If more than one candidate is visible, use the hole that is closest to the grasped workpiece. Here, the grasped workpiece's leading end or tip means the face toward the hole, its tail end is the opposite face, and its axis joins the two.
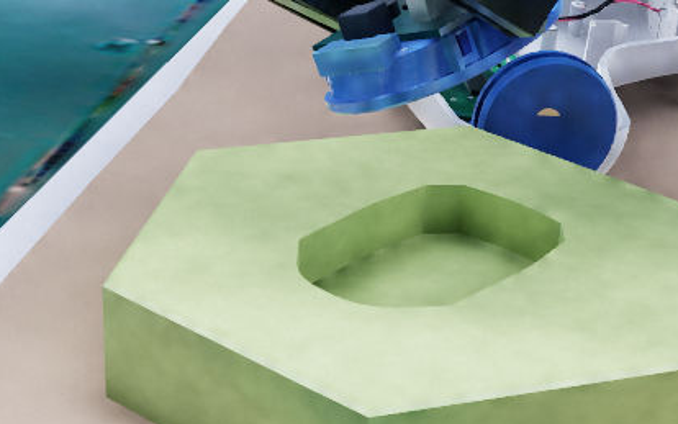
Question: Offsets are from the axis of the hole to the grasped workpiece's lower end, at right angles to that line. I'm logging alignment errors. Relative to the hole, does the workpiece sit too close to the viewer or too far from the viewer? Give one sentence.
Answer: It sits too far from the viewer.
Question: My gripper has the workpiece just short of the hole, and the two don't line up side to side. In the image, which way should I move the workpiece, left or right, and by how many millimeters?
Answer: Left, 1.3 mm
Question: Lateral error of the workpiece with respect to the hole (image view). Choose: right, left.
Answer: Right
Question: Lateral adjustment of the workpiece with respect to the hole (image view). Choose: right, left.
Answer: Left
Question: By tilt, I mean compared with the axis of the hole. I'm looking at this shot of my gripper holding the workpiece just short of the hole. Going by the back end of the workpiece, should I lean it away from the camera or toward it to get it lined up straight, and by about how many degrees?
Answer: Toward the camera, 6°
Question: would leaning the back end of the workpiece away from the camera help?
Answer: no
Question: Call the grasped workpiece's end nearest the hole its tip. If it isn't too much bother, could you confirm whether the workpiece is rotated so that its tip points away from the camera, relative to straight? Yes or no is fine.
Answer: No
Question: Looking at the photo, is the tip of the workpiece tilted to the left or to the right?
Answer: To the right.
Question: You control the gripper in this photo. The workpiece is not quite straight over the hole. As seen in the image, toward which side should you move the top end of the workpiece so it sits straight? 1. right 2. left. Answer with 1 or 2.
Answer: 1
